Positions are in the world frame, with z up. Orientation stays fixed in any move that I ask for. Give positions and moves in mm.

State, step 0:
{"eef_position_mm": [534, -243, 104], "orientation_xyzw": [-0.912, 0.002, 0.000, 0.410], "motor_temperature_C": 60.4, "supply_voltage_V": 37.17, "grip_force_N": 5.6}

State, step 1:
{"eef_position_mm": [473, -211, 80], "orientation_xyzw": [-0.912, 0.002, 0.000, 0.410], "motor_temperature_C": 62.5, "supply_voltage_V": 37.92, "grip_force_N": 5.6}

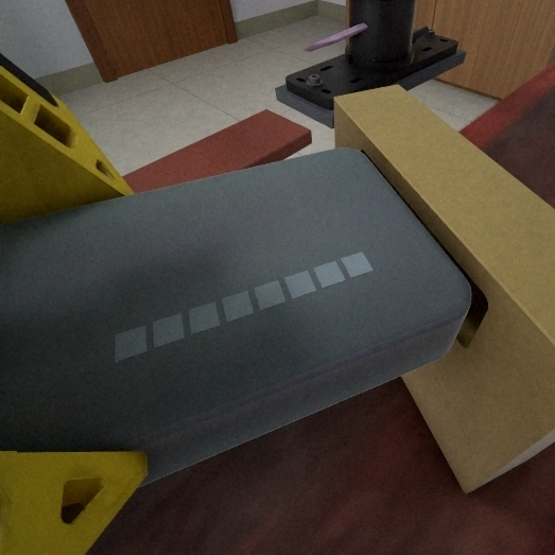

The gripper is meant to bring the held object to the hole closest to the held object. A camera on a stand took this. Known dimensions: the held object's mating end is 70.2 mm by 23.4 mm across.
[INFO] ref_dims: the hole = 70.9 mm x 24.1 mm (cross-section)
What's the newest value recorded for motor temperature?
62.5 C
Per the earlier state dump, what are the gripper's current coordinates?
[473, -211, 80]
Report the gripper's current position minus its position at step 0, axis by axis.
[-61, 32, -24]
